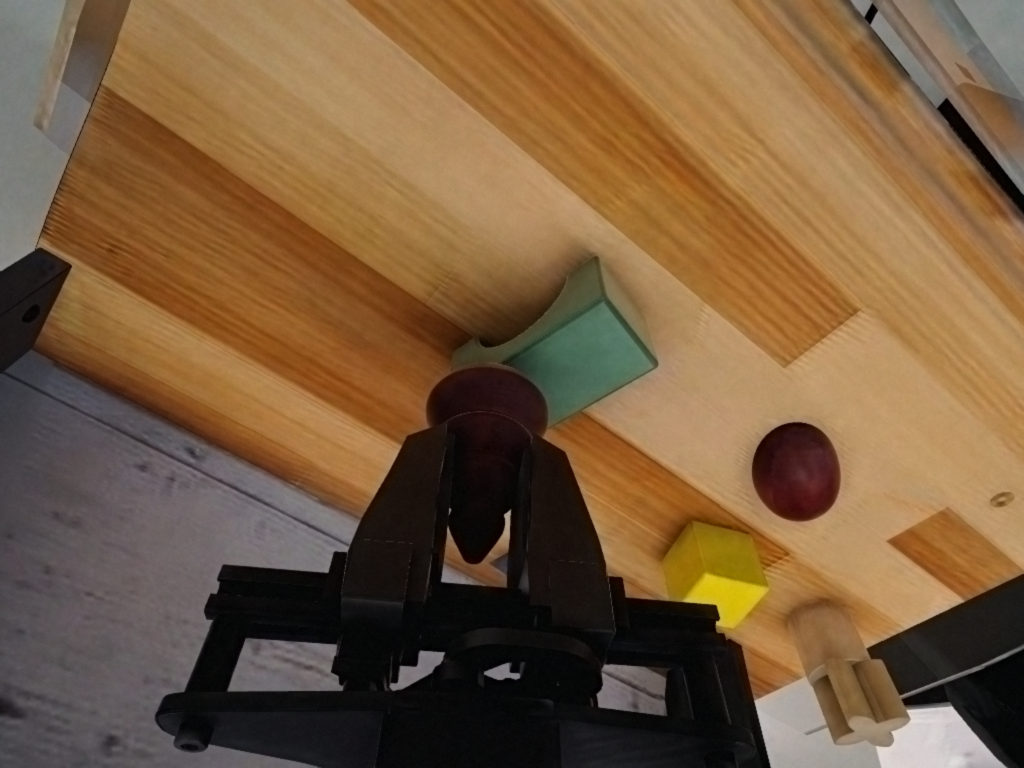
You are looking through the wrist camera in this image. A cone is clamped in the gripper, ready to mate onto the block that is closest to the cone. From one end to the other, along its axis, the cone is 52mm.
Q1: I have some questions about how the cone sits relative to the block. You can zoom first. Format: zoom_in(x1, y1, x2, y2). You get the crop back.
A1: zoom_in(230, 120, 760, 650)
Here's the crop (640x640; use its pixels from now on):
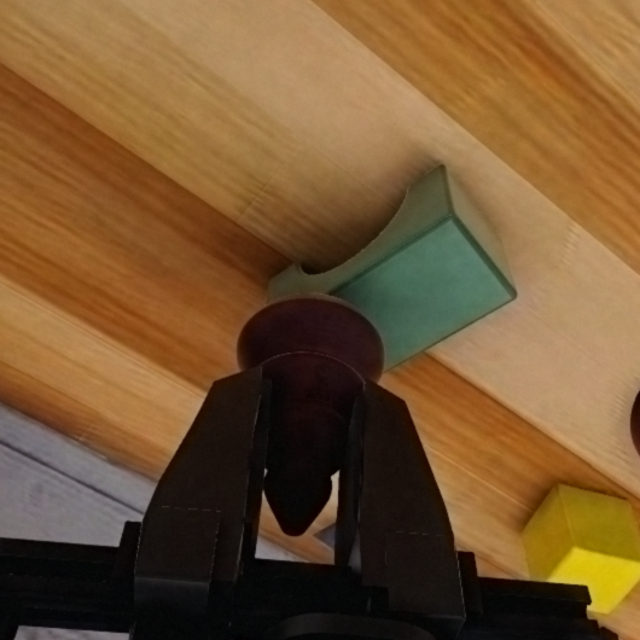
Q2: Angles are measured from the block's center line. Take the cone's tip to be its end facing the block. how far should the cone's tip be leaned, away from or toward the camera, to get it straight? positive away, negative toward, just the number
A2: +7°
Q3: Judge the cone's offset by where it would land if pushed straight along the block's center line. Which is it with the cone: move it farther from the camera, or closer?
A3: Move it farther from the camera, 3.0 mm.
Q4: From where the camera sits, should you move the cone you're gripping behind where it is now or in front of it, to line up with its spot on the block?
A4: Behind
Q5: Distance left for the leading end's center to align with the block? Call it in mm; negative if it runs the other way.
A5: -17.4
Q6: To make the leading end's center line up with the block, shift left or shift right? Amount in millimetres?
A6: 17.4 mm right
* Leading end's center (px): [312, 337]
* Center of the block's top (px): [384, 319]
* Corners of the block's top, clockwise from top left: [255, 339], [453, 211], [521, 298], [327, 408]
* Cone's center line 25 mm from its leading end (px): [304, 420]
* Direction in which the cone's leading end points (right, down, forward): [0.04, -0.68, 0.73]
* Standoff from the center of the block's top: 12.5 mm
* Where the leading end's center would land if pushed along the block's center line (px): [315, 307]
